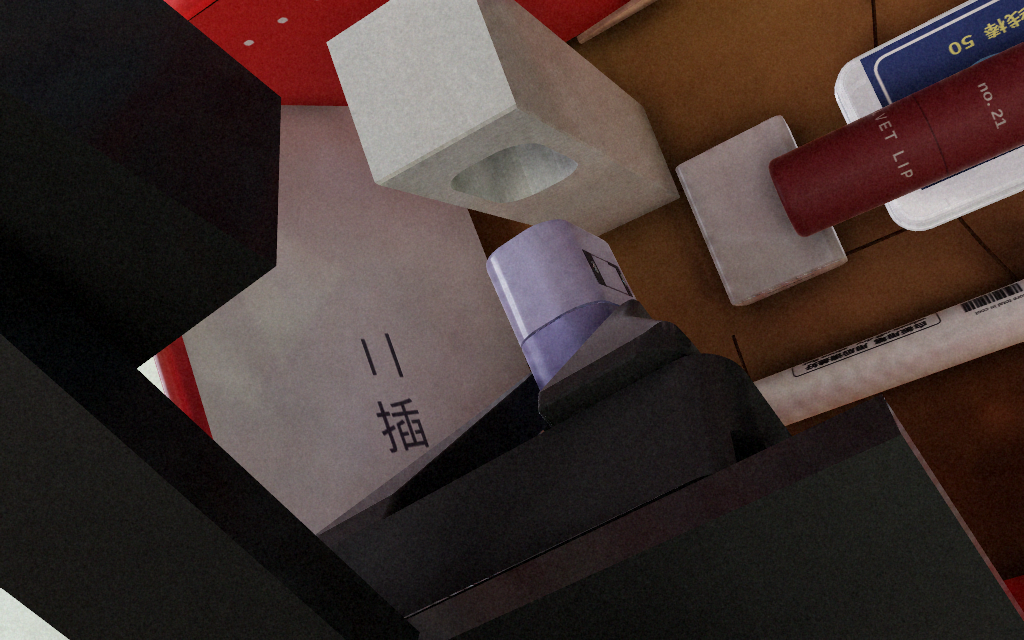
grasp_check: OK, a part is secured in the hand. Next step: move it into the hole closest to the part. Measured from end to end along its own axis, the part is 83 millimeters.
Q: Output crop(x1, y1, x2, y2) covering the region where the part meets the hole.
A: crop(360, 120, 650, 410)
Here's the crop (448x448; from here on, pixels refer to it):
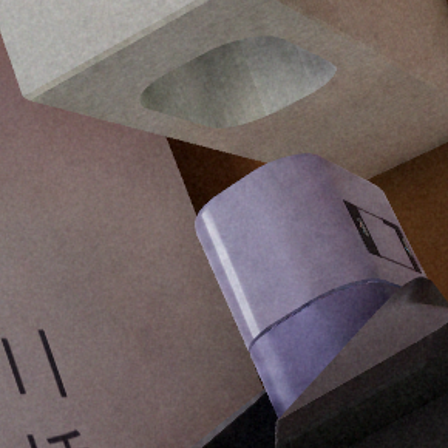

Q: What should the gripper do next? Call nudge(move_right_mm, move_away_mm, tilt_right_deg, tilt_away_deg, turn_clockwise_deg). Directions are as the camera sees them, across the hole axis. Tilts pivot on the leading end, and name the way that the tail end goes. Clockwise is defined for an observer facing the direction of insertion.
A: nudge(-0.4, -0.1, -4, 10, 0)

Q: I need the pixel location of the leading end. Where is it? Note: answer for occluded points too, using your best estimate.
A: (291, 206)

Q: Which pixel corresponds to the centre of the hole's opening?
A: (242, 85)

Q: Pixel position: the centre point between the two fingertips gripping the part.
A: (376, 363)

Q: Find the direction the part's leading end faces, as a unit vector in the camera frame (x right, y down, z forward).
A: [-0.38, -0.86, 0.33]

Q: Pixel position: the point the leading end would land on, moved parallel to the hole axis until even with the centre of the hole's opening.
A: (245, 84)
